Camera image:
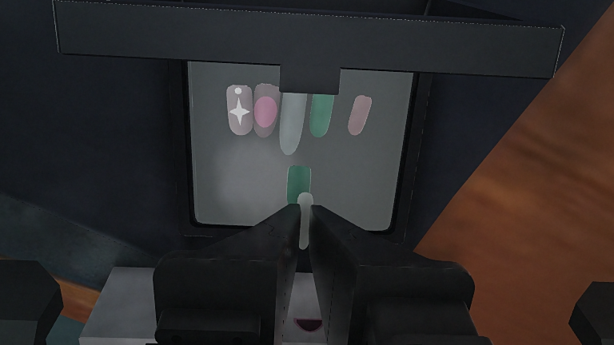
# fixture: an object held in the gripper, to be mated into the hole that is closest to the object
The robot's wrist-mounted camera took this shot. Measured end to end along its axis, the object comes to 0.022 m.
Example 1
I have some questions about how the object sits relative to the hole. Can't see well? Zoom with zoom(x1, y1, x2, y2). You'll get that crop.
zoom(200, 150, 390, 340)
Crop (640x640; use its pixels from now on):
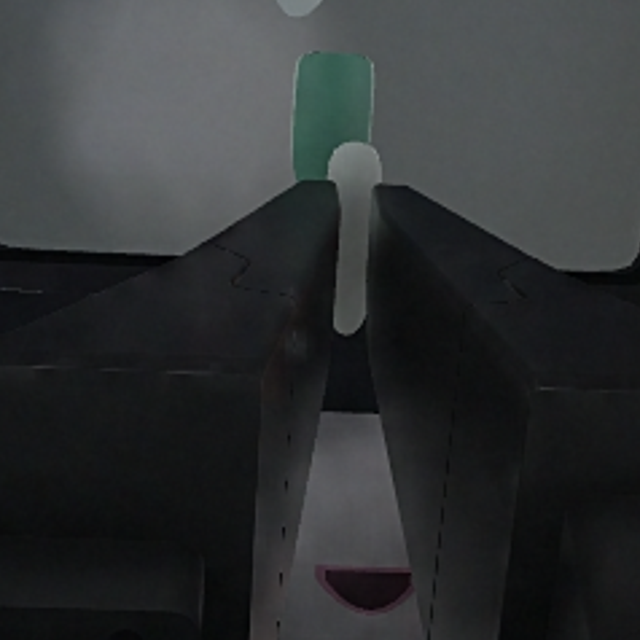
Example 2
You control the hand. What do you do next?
Tilt the object's back end 15.7° toward the viewer, pivoting on its leading end. Shift the object 5 mm to the right and 5 mm toward the viewer. Then guide it straight in.
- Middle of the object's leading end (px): [345, 333]
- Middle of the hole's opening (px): [369, 590]
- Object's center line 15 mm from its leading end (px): [353, 203]
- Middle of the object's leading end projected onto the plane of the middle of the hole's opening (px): [330, 559]
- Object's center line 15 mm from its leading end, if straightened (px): [353, 219]
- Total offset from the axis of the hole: 7 mm
